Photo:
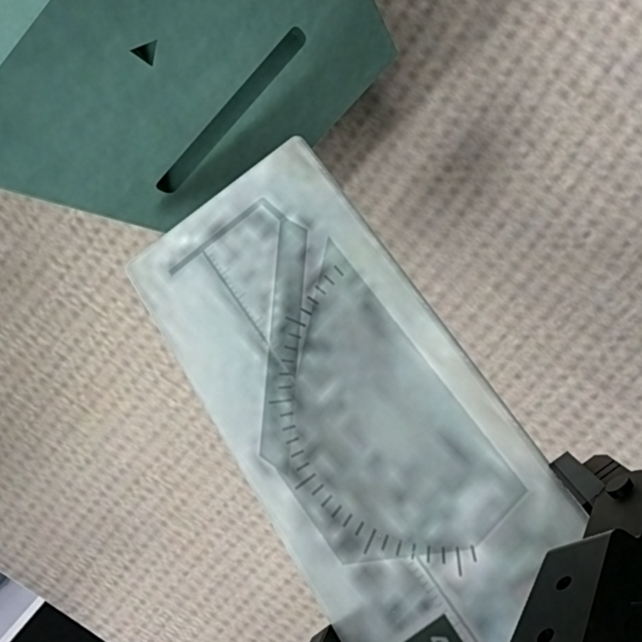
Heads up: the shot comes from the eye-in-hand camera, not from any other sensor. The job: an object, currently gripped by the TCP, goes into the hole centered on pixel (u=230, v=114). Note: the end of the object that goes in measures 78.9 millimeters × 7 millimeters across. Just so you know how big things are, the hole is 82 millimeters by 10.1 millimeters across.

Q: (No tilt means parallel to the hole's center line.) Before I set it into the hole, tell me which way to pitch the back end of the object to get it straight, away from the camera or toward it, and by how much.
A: Toward the camera by 4°
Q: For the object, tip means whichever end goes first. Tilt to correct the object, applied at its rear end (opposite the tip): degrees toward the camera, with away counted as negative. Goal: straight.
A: 4°
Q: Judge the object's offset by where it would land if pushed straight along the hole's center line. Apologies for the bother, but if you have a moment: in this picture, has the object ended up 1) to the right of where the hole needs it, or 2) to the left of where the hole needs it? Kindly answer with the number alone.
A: 2
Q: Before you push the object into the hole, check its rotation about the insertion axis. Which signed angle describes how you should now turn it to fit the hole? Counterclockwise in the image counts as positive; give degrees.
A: +8°
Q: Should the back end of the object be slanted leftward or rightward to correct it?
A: It should be slanted rightward.
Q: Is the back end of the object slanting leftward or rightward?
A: It slants leftward.
